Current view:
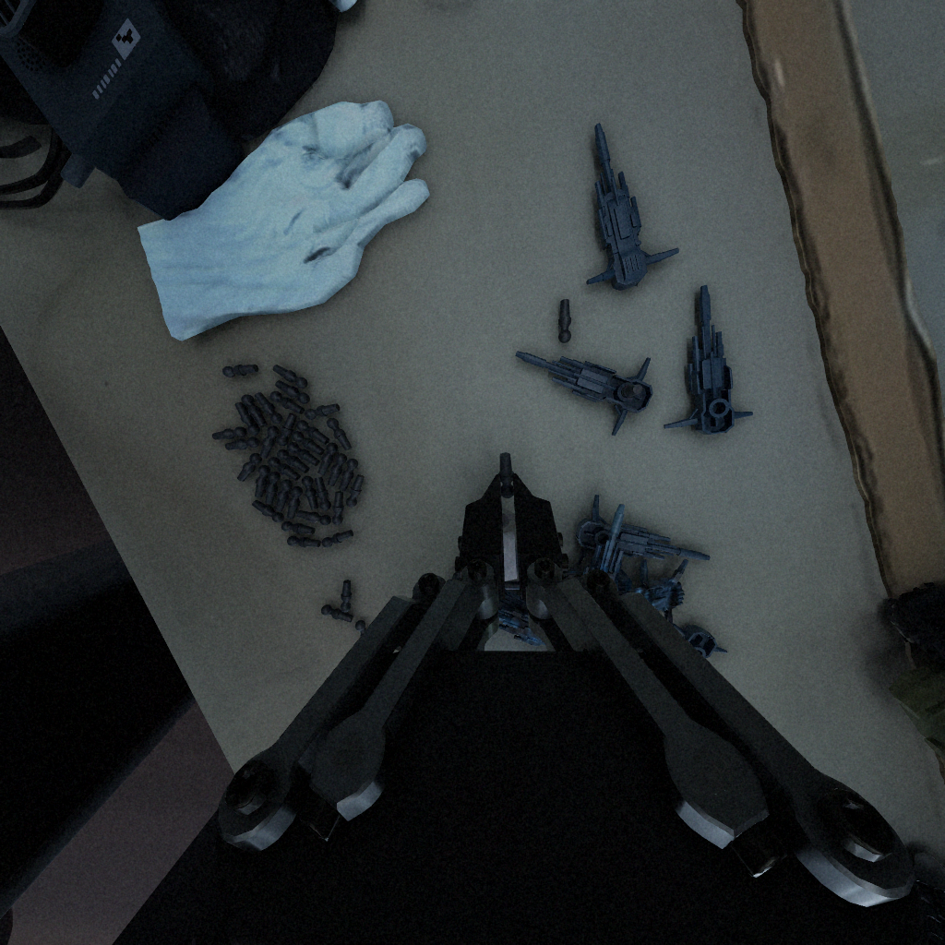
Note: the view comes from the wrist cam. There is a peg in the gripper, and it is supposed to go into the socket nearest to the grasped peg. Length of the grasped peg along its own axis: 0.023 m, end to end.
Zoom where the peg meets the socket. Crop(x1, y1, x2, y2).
crop(460, 440, 570, 550)
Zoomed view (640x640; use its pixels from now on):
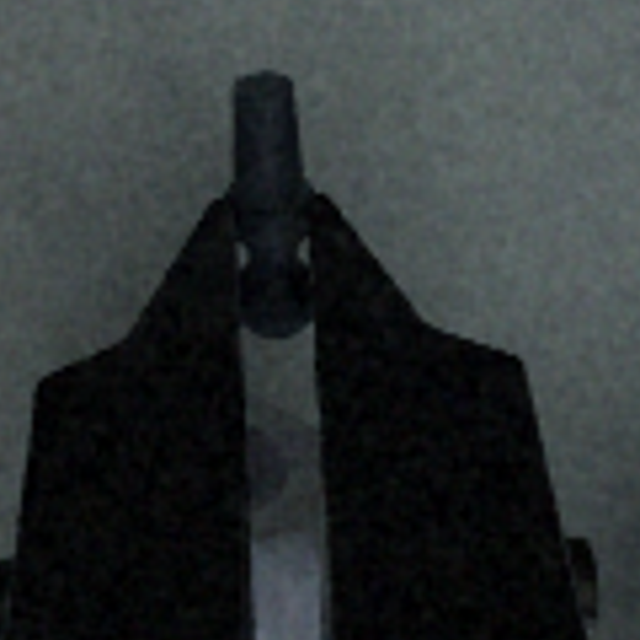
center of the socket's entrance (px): [215, 469]
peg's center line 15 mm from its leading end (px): [268, 176]
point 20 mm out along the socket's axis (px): [197, 273]
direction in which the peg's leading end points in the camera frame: [0.11, 0.87, 0.49]
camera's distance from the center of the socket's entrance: 15.9 cm

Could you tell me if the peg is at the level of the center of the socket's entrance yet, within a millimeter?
no
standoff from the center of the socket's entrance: 11.5 mm
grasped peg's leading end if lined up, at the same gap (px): [205, 359]
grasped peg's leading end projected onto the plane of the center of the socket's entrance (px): [285, 441]

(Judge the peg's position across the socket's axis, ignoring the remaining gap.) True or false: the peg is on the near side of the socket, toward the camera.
False

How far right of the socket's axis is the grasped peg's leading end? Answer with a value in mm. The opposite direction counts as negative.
6.2

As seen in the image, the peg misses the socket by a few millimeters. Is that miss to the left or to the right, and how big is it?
To the right, 6.2 mm

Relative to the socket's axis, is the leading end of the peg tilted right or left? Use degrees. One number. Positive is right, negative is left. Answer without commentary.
0

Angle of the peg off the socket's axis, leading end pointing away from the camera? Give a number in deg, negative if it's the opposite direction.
-1
